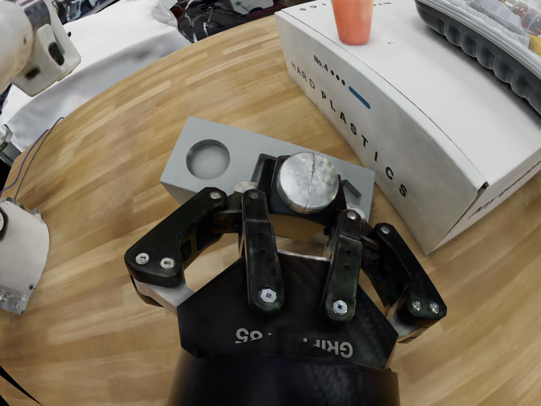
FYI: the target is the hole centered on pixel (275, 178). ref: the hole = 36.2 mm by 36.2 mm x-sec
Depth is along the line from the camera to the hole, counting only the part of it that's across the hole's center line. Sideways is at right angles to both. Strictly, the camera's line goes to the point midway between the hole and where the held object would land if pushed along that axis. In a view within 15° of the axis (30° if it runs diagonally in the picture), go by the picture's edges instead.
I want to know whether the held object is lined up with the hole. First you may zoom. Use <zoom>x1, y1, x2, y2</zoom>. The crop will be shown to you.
<zoom>150, 120, 400, 370</zoom>
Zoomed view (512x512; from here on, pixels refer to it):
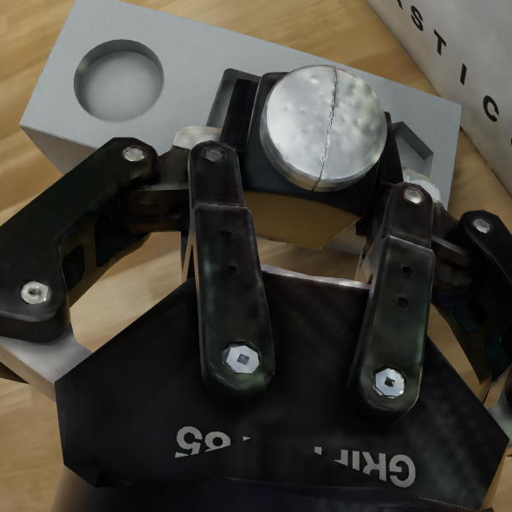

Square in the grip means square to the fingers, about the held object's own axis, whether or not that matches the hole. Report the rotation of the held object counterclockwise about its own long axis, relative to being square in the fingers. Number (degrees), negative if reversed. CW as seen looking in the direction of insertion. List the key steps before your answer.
Across its leading end, its midline runs from (233, 182) to (329, 203)
Square in the fingers, that would run from (233, 182) to (330, 202)
So it's rolled about 1° clockwise
=> -1

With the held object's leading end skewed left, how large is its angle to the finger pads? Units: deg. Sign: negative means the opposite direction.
0

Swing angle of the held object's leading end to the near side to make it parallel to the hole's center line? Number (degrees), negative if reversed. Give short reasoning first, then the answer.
If it were straight, the held object would be seen about 16° from end-on
It's seen about 17° from end-on
Its back end leans 17 - 16 = 1° to the far side, so its leading end points to the near side
=> -1

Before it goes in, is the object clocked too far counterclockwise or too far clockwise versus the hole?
counterclockwise

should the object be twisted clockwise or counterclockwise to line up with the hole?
clockwise

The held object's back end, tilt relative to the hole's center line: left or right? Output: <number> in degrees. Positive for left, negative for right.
1

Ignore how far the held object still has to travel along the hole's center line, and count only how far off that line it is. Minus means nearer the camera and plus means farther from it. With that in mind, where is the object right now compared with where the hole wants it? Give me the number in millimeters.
-25.3 mm
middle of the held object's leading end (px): (281, 193)
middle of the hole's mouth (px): (257, 119)
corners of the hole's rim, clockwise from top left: (225, 66), (312, 92), (290, 176), (197, 148)
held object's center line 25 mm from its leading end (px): (294, 172)
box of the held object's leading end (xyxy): [222, 136, 337, 251]
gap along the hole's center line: 9.0 mm
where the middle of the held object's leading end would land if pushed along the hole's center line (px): (278, 198)
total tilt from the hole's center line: 1°
